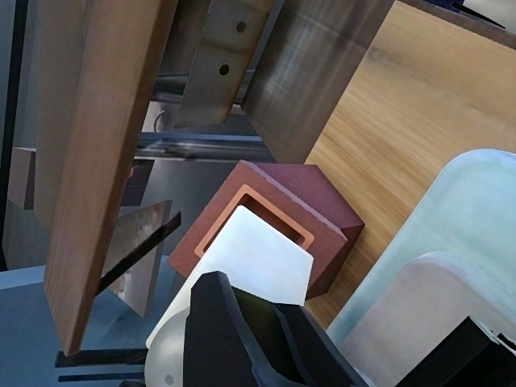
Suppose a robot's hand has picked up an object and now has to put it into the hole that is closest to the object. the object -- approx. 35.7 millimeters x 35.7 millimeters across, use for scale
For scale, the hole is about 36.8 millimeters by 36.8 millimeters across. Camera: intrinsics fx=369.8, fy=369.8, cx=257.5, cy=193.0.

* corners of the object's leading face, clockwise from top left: (241, 203), (314, 256), (262, 321), (193, 270)
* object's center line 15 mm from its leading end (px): (245, 278)
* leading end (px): (252, 263)
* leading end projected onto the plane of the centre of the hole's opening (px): (260, 248)
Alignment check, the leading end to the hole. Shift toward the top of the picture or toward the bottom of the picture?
up
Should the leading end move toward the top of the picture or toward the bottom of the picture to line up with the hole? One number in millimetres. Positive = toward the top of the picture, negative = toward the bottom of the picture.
+2
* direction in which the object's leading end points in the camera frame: [0.14, -0.16, 0.98]
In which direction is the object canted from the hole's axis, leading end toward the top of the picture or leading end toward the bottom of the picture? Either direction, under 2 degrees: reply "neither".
up
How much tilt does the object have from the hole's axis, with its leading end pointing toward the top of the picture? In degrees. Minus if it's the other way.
+7
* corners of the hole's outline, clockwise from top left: (245, 191), (306, 238), (260, 297), (201, 251)
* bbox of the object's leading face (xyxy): [193, 203, 314, 321]
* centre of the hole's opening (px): (253, 244)
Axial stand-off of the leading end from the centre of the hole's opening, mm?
Unclear from nearly end-on: probably 27 to 46 mm. A look from the side would settle it.
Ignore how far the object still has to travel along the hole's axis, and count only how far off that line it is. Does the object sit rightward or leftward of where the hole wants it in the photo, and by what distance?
Rightward, 4 mm
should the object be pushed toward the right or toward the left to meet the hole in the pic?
toward the left
